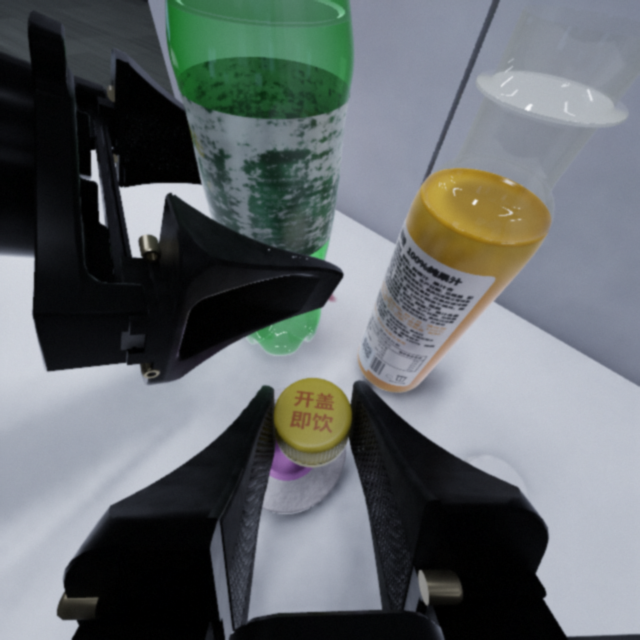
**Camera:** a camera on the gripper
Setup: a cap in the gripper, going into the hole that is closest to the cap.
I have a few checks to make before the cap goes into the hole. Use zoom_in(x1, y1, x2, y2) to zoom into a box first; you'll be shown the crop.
zoom_in(250, 360, 410, 520)
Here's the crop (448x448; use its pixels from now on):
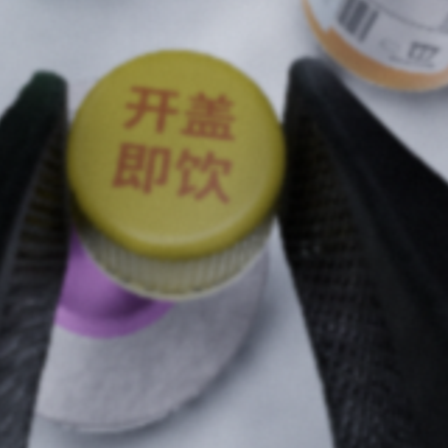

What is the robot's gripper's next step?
Tilt the cap's rear end 7 degrees down in the image, pivoting on its lower end. Move the cap 11.3 mm left and 6.2 mm up in the image. Then slide it straight in.

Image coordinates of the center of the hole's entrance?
(108, 233)

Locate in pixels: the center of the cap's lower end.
(174, 190)

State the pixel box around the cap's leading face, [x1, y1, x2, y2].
[71, 97, 277, 301]

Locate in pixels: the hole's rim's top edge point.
(112, 155)

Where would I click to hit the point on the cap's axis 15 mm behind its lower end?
(176, 147)

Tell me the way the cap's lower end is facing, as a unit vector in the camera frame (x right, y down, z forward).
[-0.04, 0.67, 0.74]

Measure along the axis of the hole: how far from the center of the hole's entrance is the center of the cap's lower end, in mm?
Hard to tell when looking along the axis: roughly 53 to 73 mm. A side view would settle it.

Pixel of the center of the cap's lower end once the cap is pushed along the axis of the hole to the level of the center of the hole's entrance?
(160, 265)
